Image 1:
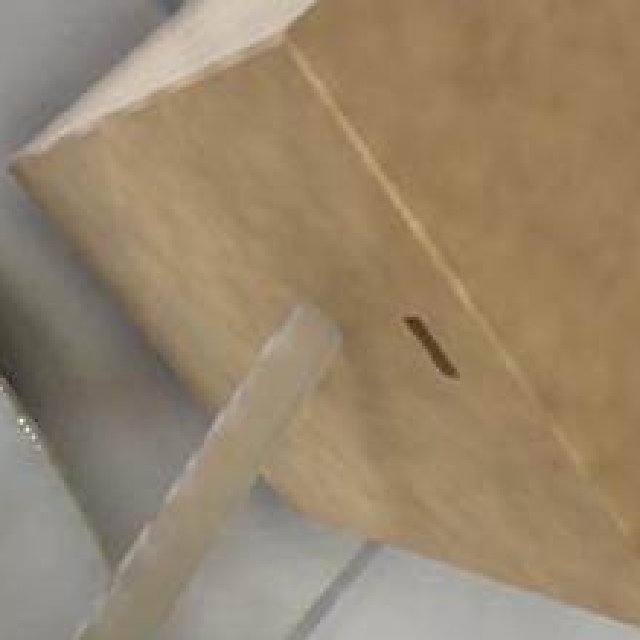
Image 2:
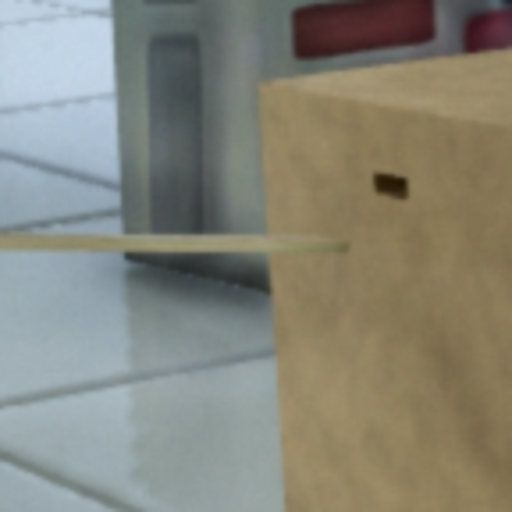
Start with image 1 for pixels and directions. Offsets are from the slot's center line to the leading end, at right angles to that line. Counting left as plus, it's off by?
8.0 mm
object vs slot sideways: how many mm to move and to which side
8.0 mm, right
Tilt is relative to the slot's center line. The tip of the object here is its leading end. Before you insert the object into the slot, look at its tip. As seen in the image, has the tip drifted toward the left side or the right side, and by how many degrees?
The left side, 10.5 degrees
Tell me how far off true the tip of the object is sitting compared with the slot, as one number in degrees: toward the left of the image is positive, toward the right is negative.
10.5°
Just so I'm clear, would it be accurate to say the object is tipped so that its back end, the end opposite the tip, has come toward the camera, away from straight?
Yes
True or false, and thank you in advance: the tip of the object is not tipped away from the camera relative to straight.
False
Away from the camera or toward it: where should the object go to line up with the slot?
Toward it
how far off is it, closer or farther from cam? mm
farther, 3.4 mm
